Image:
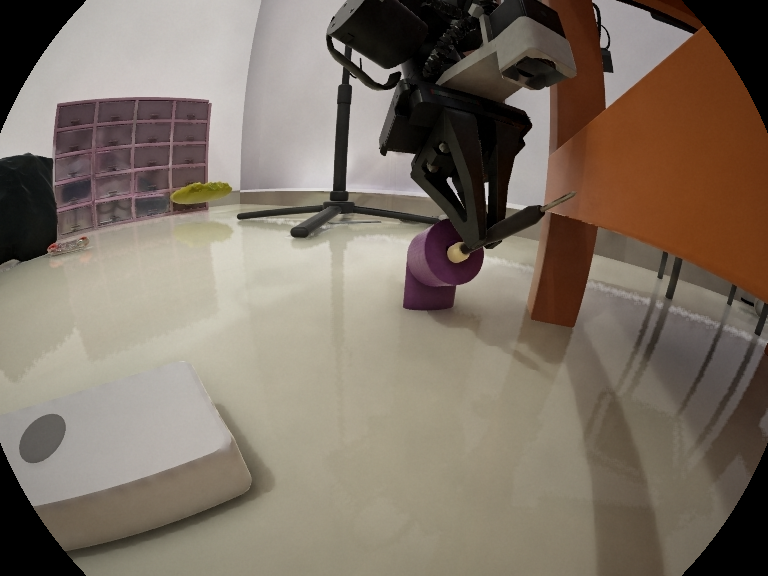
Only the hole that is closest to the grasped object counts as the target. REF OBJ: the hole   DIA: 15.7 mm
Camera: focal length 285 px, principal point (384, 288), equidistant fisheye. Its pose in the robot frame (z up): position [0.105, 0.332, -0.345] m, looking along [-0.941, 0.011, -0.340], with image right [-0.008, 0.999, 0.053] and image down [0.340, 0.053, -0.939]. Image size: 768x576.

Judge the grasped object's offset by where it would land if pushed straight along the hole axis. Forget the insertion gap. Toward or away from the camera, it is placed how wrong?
Too much toward the camera

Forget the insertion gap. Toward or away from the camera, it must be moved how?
Away from the camera

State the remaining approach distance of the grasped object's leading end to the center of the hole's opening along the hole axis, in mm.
0.5 mm

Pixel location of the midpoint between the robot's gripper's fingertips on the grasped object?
(486, 244)

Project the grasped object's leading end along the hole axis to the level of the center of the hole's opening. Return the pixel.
(453, 254)

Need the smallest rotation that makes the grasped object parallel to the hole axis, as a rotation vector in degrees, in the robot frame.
[-1, 6, -2]

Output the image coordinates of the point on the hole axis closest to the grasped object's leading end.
(456, 250)

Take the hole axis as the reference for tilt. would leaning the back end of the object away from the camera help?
no

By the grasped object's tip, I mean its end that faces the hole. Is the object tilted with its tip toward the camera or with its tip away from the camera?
It's tilted 3.6° with its tip toward the camera.

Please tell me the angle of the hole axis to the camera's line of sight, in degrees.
27.7

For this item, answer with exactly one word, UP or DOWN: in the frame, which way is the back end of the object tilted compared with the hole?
UP

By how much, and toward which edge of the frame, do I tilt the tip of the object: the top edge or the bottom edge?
5.4° toward the top edge

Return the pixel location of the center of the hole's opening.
(455, 251)

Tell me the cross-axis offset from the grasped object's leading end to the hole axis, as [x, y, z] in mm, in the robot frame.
[-1.3, 1.4, 2.5]

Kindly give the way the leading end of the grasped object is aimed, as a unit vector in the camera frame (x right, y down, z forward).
[-0.24, 0.13, 0.96]

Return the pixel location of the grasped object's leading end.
(454, 254)

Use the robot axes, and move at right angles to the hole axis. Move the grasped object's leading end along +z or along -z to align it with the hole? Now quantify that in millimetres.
2.5 mm +z
